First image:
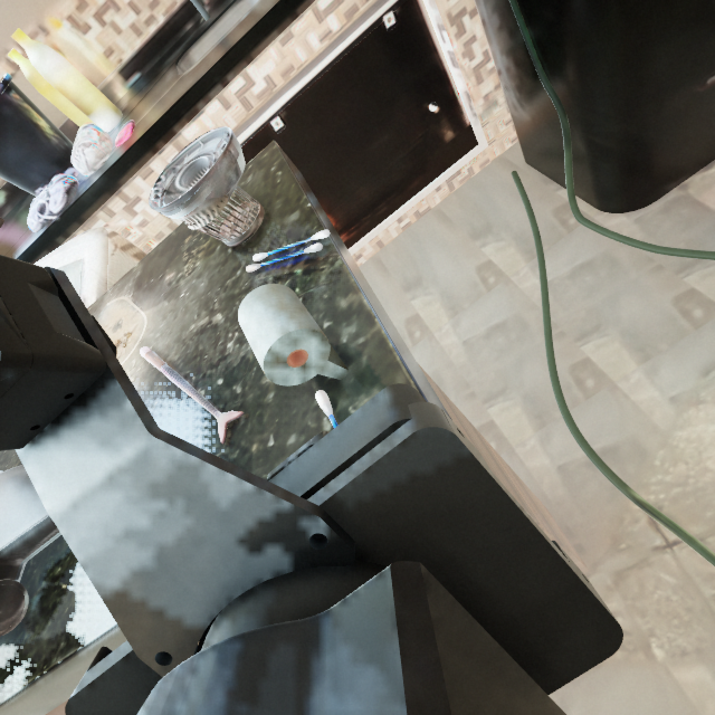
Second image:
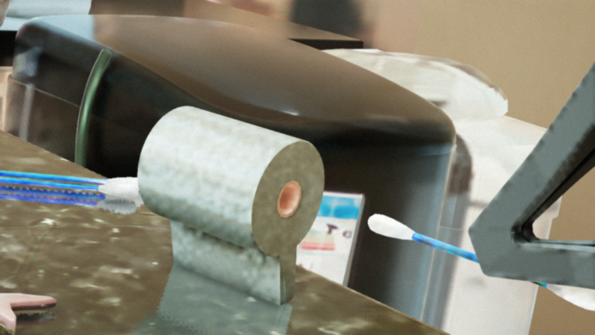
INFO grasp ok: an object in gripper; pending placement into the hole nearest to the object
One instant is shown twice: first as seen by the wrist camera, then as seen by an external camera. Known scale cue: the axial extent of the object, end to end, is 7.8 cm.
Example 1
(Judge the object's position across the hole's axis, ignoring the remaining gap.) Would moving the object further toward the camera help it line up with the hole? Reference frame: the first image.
No
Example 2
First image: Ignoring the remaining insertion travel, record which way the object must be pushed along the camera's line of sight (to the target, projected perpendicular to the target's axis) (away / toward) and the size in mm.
Away, 1.7 mm
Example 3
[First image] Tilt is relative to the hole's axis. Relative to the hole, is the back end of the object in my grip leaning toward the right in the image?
No
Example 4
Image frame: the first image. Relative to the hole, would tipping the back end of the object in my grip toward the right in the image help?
Yes
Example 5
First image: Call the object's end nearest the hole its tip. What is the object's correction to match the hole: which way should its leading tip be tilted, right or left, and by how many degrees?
Left, 4 degrees
